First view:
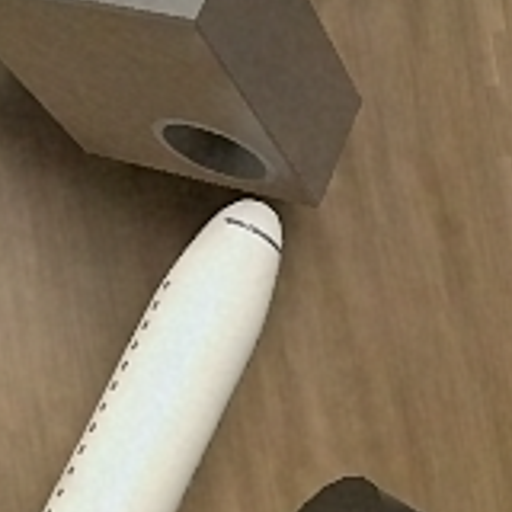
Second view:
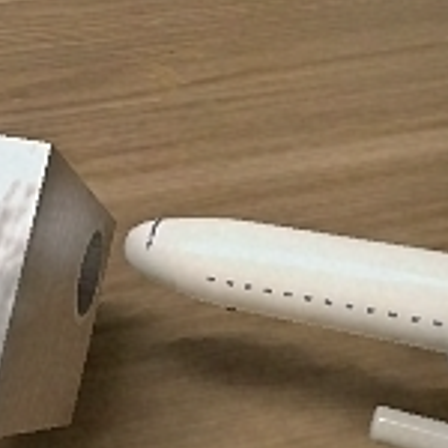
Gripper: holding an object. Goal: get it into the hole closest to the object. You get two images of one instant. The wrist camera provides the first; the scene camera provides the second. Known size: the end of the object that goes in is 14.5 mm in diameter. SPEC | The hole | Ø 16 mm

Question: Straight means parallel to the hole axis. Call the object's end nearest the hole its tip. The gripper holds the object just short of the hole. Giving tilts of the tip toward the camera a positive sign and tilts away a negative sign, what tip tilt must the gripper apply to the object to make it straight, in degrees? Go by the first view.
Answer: +5°
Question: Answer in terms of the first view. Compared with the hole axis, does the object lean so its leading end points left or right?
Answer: Right
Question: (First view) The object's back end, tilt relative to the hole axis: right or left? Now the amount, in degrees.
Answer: Left, 3°
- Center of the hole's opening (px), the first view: (213, 152)
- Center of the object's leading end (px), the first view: (262, 203)
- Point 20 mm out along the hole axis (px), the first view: (159, 279)
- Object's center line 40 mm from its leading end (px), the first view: (141, 452)
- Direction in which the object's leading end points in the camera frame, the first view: [0.43, -0.85, 0.29]
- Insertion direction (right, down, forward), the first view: [0.39, -0.90, 0.21]
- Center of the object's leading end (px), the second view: (123, 243)
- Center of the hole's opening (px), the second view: (90, 273)
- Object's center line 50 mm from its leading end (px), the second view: (415, 298)
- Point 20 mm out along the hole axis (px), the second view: (200, 295)
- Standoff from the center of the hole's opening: 4 mm
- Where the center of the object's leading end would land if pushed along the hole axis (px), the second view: (105, 239)
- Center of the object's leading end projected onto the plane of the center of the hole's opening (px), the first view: (272, 180)
